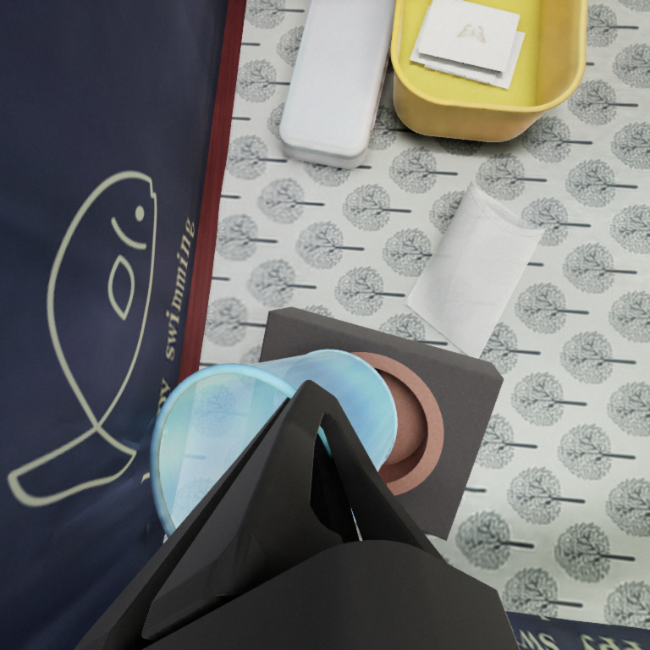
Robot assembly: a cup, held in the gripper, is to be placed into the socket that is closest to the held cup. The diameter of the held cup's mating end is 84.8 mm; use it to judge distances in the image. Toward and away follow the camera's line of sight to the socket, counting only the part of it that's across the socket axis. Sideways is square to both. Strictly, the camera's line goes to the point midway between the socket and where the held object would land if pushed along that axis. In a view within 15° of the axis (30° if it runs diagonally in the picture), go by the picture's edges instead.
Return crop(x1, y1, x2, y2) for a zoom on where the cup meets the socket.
crop(190, 230, 530, 570)
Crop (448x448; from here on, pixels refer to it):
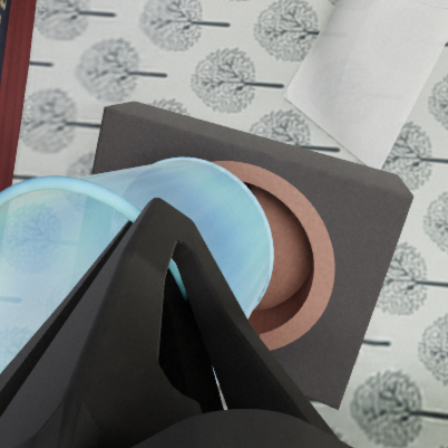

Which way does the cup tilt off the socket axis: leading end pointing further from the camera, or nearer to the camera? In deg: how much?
Further, 3 degrees

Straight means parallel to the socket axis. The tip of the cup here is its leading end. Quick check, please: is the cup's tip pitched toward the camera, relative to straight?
No
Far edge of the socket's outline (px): (192, 319)

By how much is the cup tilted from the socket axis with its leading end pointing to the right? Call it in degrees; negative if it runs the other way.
8

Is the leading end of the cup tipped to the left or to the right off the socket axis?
Right

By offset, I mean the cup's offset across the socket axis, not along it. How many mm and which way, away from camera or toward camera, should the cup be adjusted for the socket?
6.9 mm away from the camera.
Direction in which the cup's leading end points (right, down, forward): [0.39, -0.02, 0.92]
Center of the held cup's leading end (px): (187, 243)
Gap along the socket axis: 24.1 mm
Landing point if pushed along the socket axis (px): (199, 226)
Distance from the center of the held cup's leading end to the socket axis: 23.1 mm
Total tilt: 8 degrees
